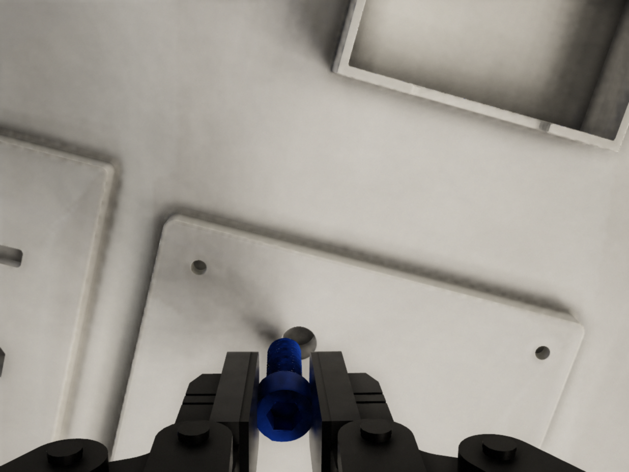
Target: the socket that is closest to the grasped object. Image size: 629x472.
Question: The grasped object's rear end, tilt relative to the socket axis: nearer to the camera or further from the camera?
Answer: Further

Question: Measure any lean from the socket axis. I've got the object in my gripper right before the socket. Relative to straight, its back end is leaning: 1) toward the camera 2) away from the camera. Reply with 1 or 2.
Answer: 2

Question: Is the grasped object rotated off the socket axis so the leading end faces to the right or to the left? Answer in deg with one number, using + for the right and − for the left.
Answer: -1

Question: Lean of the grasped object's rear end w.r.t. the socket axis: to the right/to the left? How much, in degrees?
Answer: 1° right
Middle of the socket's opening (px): (298,343)
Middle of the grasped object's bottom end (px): (284,352)
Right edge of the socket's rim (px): (316,343)
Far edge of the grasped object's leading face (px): (284,367)
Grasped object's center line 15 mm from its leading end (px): (284,383)
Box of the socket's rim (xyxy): [281, 327, 316, 359]
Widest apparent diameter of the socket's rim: 35 px
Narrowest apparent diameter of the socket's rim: 32 px
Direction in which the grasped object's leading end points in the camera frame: [-0.04, -0.32, 0.95]
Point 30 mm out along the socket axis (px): (299,398)
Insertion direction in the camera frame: [-0.03, -0.25, 0.97]
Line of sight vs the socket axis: 23°
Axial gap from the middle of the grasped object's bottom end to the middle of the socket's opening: 5.6 mm
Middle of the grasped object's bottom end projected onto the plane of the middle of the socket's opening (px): (284,343)
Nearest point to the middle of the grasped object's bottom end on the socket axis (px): (298,352)
